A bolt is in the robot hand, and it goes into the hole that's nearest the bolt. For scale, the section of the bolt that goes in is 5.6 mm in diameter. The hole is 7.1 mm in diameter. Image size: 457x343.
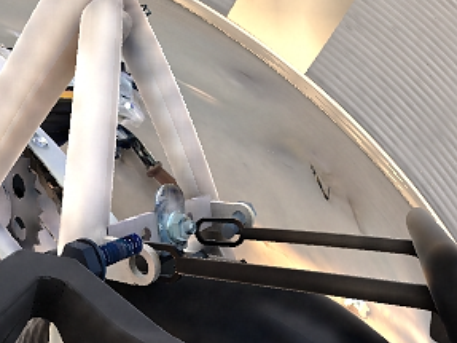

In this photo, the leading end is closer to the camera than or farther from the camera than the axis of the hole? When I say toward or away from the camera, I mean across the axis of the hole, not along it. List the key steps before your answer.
Leading end at (134, 243), hole at (138, 265)
Gap along the axis ≈ 5.3 mm
Pushed straight in, it lands at (146, 239)
Its miss has a component of 17.7 px closer to the camera
Scale that way ≈ 2.62 px/mm
Offset = 17.7 / 2.62 = 6.8 mm
Answer: Closer
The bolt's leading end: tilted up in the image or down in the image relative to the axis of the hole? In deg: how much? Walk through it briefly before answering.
Leading end at (134, 243)
10 mm back along its center line: (109, 253)
If it were straight, that would be at (109, 253)
The difference has a component of 0.2 px down in the image
At about 4.02 px/mm, that's 0.2 / 4.02 = 0.0 mm
Its rear end leans asin(0.0 / 10) = 0° that way
Answer: 0°
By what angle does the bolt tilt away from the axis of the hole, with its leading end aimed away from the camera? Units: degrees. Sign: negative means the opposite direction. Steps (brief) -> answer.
Leading end at (134, 243)
10 mm back along its center line: (109, 253)
If it were straight, that would be at (109, 253)
The difference has a component of 0.5 px farther from the camera
At about 2.76 px/mm, that's 0.5 / 2.76 = 0.2 mm
Its rear end leans asin(0.2 / 10) = 1° that way, so its leading end points closer to the camera
Answer: -1
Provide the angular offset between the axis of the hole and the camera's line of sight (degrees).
43
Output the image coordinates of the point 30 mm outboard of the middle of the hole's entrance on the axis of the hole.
(59, 300)
